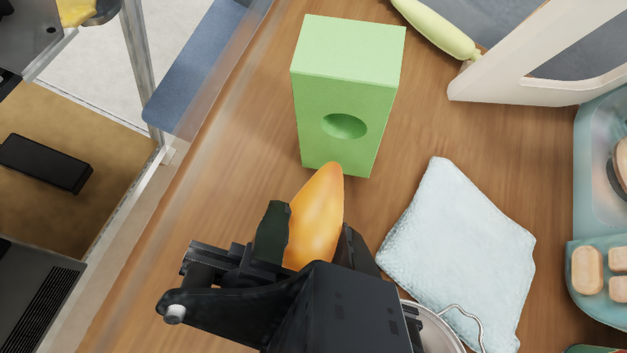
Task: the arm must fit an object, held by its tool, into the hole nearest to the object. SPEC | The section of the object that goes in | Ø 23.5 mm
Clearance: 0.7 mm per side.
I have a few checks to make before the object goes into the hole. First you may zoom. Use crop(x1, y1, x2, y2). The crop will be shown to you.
crop(230, 20, 460, 250)
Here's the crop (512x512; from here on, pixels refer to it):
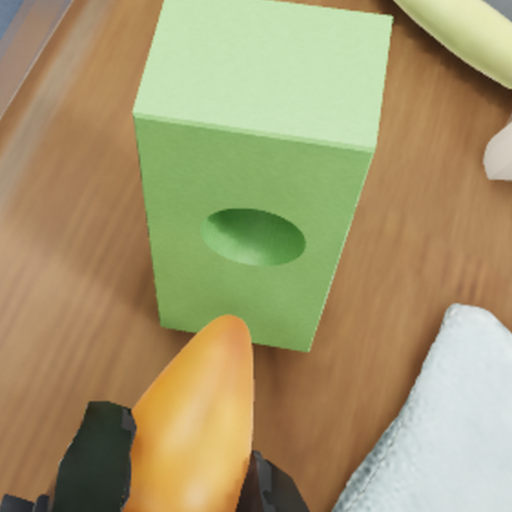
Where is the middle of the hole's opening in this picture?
[252, 238]
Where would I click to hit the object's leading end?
[235, 316]
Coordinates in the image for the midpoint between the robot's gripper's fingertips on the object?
[175, 467]
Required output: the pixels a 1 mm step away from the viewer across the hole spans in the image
2.2
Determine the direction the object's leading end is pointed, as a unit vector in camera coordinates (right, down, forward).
[0.36, -0.92, 0.18]
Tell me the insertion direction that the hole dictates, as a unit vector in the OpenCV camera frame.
[0.20, -0.90, 0.38]
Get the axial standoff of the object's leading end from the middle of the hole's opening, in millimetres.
18.7 mm
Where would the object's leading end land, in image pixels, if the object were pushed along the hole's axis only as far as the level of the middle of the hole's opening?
[249, 247]
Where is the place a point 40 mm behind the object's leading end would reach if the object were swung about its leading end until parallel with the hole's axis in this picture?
[203, 483]
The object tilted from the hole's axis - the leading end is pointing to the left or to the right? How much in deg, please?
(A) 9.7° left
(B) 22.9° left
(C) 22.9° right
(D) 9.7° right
D
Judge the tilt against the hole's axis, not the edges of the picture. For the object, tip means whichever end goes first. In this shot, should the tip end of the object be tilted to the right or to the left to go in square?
It should be tilted to the left.
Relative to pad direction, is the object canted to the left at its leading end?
No
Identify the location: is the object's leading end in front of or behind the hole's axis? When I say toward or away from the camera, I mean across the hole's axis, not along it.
Behind
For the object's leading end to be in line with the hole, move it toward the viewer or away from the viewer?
Toward
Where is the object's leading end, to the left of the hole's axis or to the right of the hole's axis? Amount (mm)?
Left, 0.4 mm
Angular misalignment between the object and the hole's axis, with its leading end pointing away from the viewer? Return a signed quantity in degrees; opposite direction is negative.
-11.1
